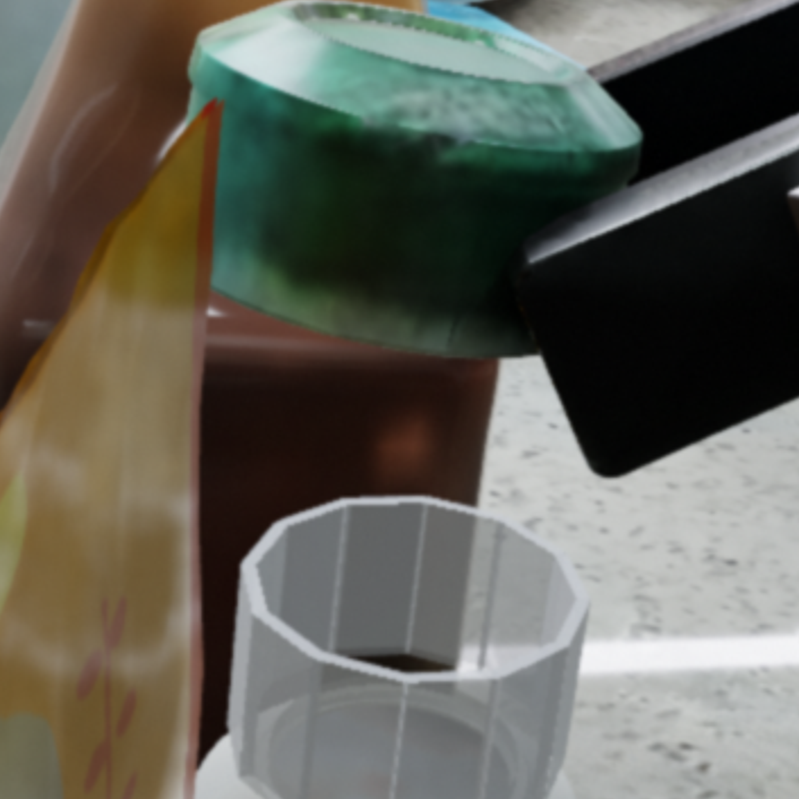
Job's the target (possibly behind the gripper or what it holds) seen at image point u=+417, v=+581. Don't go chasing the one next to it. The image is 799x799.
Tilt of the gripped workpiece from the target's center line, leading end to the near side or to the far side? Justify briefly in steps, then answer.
If it were straight, the gripped workpiece would be seen about 67° from end-on
It's seen about 73° from end-on
Its back end leans 73 - 67 = 6° to the far side, so its leading end points to the near side
Final answer: near side
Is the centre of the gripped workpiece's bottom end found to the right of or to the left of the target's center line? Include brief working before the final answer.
Leading end at (380, 282), target at (417, 581)
Gap along the axis ≈ 30.1 mm
Pushed straight on, it lands at (349, 566)
Its miss has a component of 69.6 px left
Scale that way ≈ 10.36 px/mm
Offset = 69.6 / 10.36 = 6.7 mm
Final answer: left
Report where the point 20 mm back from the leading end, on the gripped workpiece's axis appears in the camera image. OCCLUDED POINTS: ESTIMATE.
(424, 72)
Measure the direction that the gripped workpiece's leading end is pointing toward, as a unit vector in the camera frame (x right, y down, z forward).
[-0.23, 0.94, 0.25]
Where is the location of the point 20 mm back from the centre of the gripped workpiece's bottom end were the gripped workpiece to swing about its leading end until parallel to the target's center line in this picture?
(403, 73)
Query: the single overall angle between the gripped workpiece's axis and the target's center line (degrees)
8°
